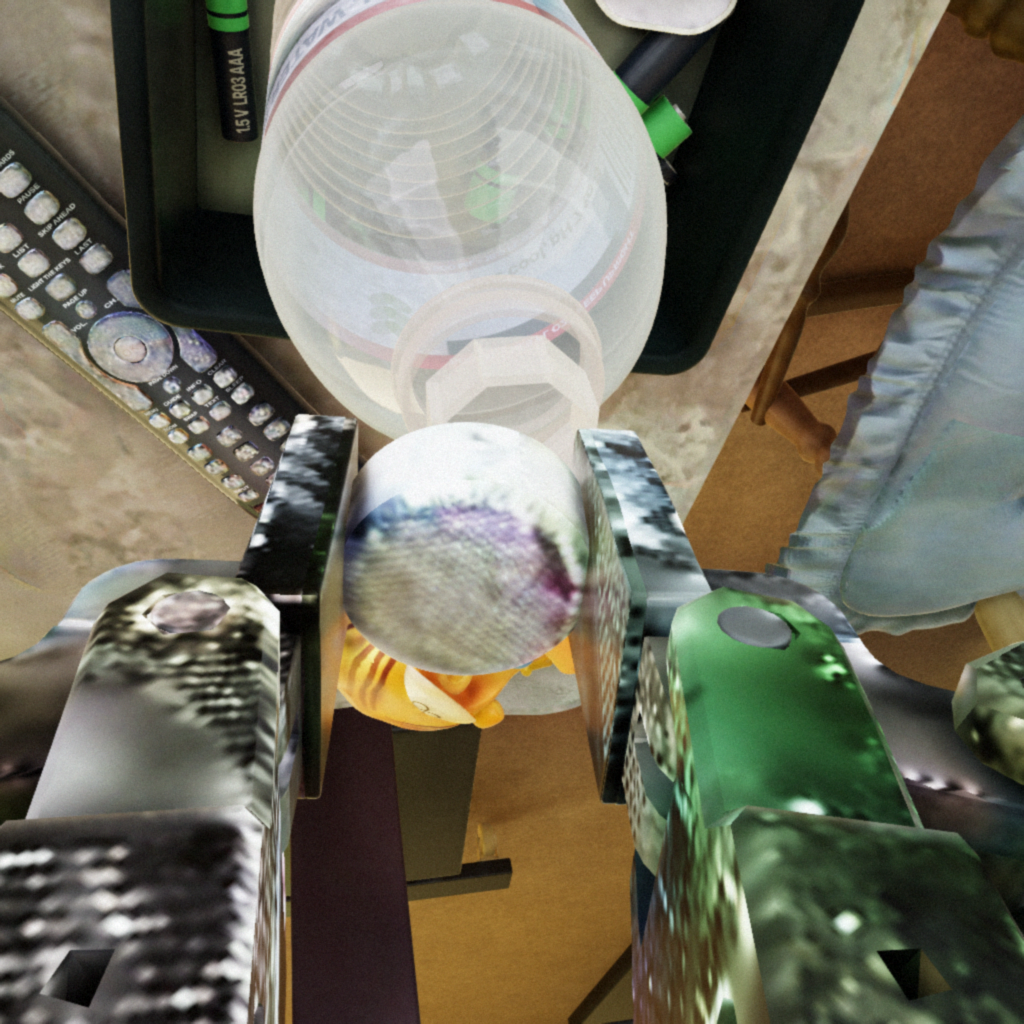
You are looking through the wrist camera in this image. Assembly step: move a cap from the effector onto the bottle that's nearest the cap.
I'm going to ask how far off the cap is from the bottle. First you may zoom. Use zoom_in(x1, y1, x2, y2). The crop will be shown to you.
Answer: zoom_in(180, 210, 710, 740)
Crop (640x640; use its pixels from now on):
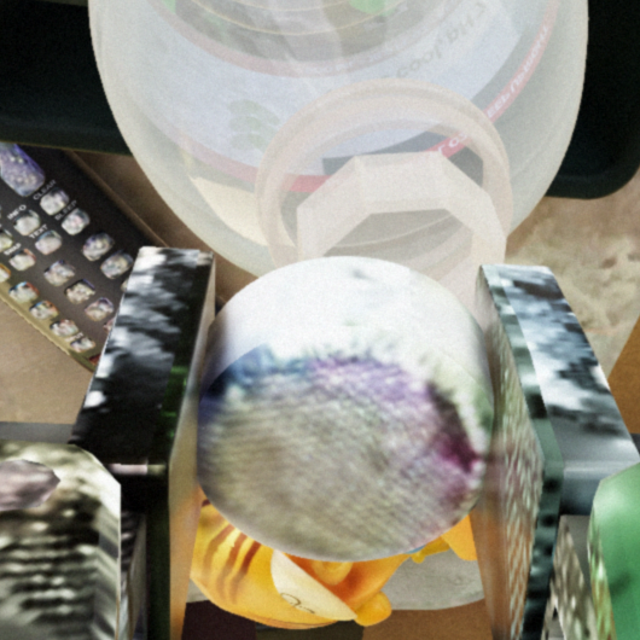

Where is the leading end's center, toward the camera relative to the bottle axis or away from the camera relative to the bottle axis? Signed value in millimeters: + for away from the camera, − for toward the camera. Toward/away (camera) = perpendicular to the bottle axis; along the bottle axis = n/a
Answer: -1.6

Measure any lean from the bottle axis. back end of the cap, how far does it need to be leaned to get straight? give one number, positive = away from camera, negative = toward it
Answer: +10°

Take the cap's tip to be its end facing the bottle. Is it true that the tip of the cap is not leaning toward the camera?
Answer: Yes
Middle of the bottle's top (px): (404, 280)
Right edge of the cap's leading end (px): (492, 360)
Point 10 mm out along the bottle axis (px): (421, 349)
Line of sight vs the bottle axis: 42°
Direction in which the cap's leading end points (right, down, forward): [-0.04, -0.59, 0.81]

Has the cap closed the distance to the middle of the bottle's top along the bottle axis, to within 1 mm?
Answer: No
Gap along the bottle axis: 13.7 mm
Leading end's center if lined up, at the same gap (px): (428, 377)
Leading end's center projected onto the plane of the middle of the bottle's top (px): (328, 284)
